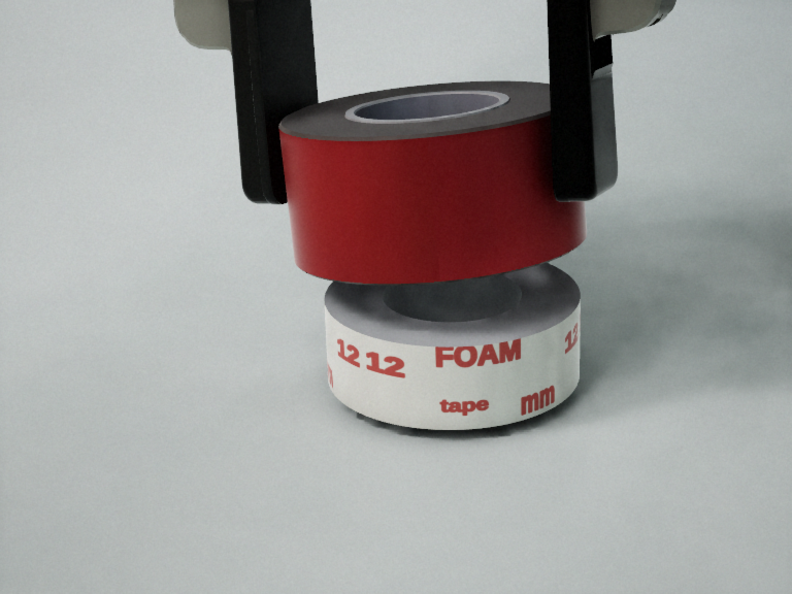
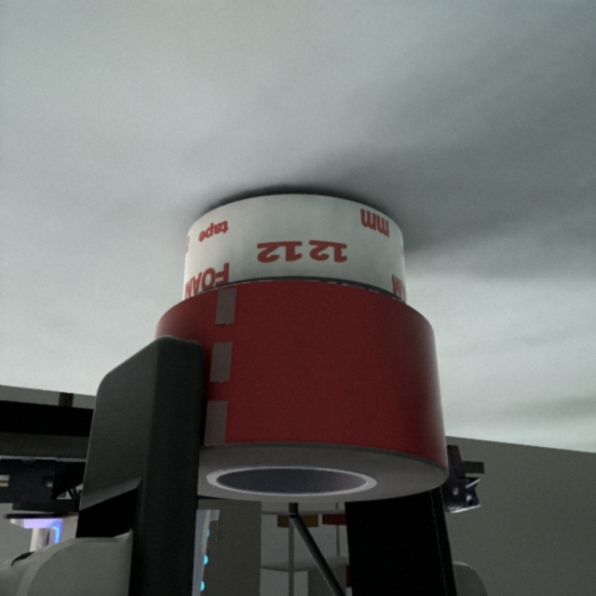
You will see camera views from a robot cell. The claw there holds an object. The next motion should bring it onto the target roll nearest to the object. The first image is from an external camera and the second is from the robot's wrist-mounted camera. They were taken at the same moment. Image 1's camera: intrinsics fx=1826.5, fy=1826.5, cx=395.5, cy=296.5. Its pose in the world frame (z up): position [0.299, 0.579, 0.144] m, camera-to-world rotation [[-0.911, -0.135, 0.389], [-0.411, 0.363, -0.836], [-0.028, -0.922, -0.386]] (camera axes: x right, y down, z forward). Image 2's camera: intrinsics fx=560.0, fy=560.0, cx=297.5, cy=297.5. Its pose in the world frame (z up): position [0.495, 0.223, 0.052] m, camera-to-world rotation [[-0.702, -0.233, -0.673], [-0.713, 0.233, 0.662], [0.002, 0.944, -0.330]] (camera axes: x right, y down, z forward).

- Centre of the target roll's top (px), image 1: (452,294)
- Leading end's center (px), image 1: (439,245)
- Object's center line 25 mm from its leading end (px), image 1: (426,108)
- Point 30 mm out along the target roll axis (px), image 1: (449,134)
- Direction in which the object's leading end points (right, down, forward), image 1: [0.10, 0.96, 0.26]
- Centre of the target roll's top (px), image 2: (295,316)
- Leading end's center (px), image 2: (294,345)
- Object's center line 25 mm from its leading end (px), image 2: (291,479)
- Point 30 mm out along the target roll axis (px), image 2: (295,468)
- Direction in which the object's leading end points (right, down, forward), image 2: [0.02, -0.89, 0.46]
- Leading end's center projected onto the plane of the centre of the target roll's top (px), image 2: (294,308)
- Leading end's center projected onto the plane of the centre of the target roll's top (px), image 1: (440,283)

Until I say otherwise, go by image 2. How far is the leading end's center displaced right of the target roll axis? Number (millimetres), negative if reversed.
-0.1

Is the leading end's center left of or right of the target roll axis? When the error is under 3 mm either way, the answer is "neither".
neither

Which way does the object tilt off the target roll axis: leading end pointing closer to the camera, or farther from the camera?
Farther

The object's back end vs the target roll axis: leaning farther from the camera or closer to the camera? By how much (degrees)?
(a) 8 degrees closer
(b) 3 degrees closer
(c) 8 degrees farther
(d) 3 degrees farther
a

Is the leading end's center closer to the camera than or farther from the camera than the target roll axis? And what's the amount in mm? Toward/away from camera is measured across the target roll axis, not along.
Closer, 5.4 mm

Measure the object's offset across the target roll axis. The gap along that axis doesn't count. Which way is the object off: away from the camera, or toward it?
toward

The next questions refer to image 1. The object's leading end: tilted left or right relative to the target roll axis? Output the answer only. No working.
Right

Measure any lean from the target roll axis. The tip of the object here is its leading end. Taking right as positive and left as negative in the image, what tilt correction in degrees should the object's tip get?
-4°

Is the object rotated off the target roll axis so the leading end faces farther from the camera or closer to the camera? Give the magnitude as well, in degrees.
Closer, 7 degrees

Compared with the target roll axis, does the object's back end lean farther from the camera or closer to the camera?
Farther
